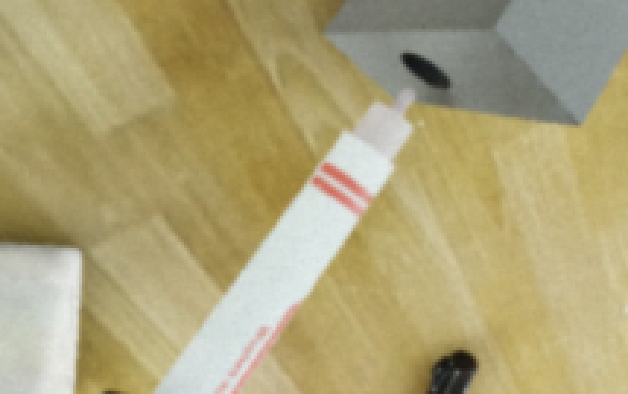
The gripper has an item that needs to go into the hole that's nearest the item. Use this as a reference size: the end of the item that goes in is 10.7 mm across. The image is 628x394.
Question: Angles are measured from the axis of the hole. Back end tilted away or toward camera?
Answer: away

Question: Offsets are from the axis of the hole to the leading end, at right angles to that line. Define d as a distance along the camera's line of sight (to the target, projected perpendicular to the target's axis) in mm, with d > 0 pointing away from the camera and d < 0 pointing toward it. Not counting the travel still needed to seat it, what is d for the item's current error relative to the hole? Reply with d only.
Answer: 3.1
